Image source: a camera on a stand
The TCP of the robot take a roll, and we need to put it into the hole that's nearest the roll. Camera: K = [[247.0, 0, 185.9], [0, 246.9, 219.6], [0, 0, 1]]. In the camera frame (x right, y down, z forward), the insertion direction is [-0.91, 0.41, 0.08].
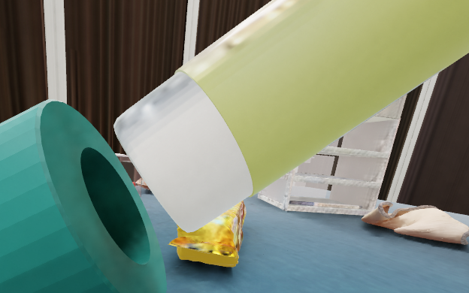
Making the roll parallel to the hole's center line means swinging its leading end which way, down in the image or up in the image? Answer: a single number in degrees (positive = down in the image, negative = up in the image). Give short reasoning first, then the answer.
Leading end at [151, 181]
50 mm back along its center line: [308, 74]
If it were straight, that would be at [325, 100]
The difference has a component of 31.7 px up in the image
At about 3.98 px/mm, that's 31.7 / 3.98 = 8.0 mm
Its back end leans asin(8.0 / 50) = 9° that way, so its leading end points down in the image
So: -9
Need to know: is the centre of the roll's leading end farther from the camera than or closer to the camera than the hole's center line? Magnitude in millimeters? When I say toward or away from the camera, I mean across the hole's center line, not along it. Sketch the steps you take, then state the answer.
Leading end at [151, 181], hole at [121, 207]
Gap along the axis ≈ 13.0 mm
Pushed straight in, it lands at [109, 201]
Its miss has a component of 7.4 px closer to the camera
Scale that way ≈ 1.04 px/mm
Offset = 7.4 / 1.04 = 7.1 mm
So: closer, 7.1 mm
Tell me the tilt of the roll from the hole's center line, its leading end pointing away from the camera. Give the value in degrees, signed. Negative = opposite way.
-3
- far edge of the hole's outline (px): [134, 200]
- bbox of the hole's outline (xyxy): [80, 147, 150, 264]
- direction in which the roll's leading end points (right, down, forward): [-0.83, 0.55, 0.05]
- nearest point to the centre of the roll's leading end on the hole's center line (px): [159, 189]
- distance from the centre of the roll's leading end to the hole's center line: 7.7 mm
